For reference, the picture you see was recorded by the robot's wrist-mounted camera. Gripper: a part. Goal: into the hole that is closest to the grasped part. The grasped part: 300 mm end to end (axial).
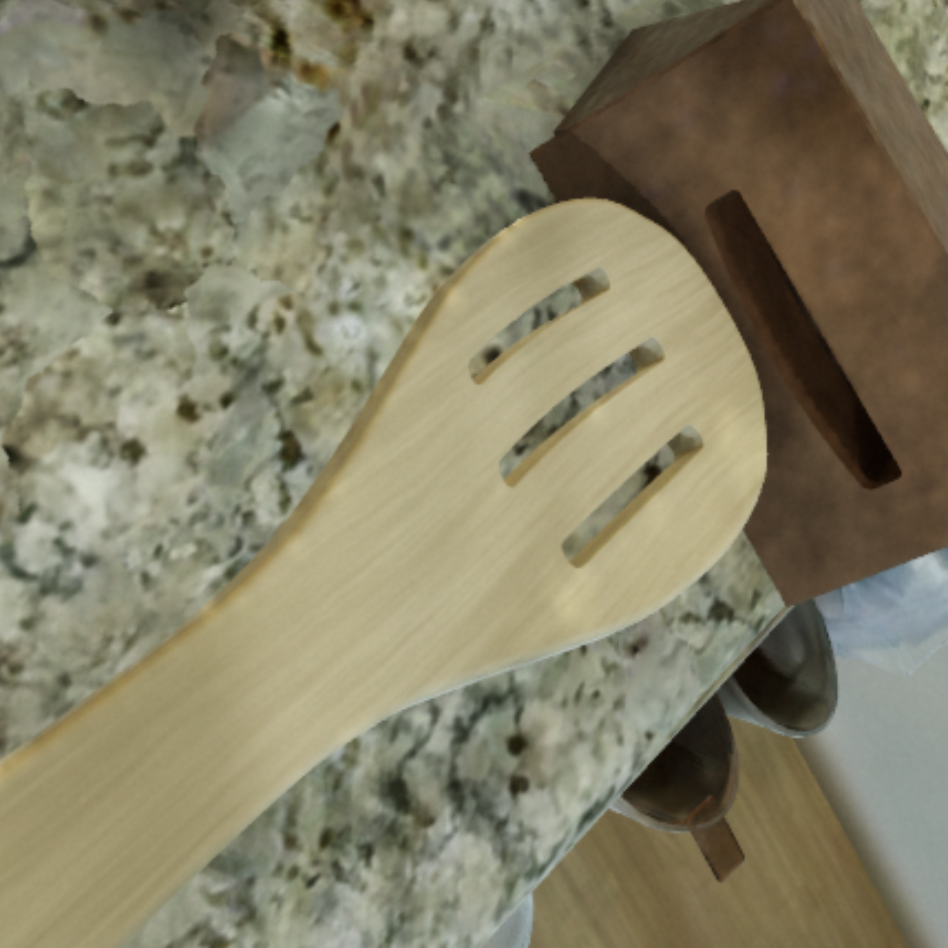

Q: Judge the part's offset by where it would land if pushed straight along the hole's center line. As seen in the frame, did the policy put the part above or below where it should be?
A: Above

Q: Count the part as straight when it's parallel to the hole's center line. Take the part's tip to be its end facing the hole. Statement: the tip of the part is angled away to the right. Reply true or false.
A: true

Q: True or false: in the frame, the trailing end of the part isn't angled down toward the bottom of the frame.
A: False

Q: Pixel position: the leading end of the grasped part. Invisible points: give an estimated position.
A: x=712, y=308

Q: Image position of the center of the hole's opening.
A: x=794, y=343

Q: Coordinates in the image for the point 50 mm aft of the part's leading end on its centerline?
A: x=579, y=422

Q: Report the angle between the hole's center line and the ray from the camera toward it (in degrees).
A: 25 degrees

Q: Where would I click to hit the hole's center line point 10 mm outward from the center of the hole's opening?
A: x=776, y=361

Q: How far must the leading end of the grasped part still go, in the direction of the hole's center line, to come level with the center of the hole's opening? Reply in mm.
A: 1.1 mm

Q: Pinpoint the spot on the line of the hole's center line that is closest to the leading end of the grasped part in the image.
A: x=792, y=345

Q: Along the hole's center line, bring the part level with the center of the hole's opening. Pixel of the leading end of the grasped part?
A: x=714, y=306
